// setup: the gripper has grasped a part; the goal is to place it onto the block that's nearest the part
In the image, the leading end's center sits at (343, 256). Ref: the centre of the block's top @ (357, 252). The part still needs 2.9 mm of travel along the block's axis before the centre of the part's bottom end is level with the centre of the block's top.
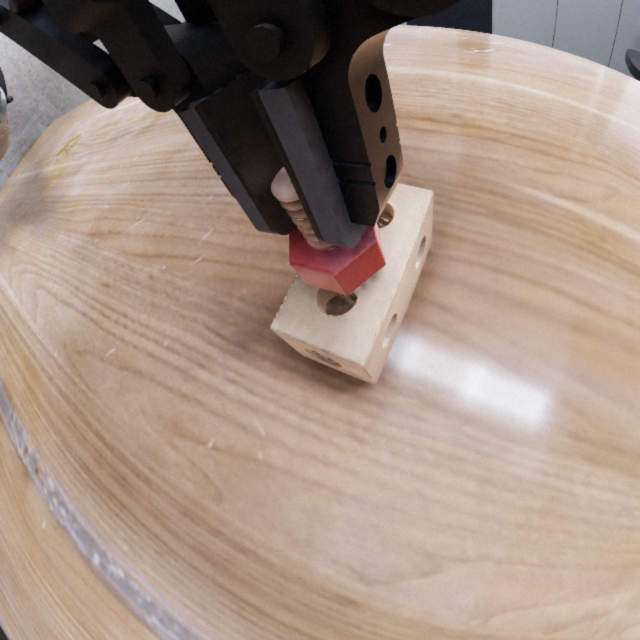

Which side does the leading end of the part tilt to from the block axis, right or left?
Right
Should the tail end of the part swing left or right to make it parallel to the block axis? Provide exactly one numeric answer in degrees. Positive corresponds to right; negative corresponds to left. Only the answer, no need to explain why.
5
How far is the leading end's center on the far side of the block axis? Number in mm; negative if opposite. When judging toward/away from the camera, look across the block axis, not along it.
-1.7
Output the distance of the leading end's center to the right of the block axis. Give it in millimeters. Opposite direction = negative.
-4.1
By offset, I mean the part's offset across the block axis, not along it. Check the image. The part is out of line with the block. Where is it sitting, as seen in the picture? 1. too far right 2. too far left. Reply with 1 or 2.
2
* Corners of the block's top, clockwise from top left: (351, 173), (434, 189), (363, 367), (267, 328)
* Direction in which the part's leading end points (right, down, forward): [0.36, 0.36, 0.86]
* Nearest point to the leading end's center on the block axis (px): (355, 246)
